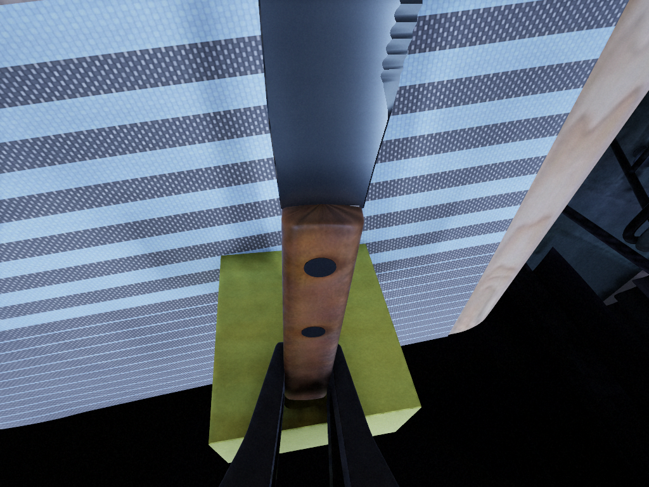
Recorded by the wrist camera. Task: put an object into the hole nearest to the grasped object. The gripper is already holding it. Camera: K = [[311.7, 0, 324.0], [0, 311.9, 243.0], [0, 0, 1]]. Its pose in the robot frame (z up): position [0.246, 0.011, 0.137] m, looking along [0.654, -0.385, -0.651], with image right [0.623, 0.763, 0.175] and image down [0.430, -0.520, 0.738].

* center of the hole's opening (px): (308, 384)
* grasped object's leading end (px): (304, 386)
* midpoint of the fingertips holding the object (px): (307, 348)
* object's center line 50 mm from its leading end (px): (309, 331)
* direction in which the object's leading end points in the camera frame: [-0.07, 0.65, 0.75]
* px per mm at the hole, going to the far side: 2.5
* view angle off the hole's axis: 18°
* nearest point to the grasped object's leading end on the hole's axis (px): (309, 381)
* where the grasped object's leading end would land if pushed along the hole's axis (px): (304, 389)
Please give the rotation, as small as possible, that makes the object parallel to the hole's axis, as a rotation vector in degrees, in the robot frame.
[-1, -1, 0]
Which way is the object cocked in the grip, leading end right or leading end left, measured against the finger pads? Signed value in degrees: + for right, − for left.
1
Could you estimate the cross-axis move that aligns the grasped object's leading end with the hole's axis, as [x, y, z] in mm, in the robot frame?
[1.3, 1.4, -1.6]
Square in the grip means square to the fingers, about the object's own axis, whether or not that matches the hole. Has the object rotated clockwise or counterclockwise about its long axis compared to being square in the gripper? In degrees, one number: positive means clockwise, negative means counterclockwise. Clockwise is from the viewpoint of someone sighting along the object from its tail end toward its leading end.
-2
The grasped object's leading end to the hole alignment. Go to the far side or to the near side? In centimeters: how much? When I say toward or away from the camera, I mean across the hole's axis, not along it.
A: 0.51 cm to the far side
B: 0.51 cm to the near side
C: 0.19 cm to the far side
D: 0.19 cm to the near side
C
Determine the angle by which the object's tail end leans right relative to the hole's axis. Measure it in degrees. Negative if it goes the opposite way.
0
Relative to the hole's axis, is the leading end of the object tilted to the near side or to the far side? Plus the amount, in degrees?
far side, 1°
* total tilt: 1°
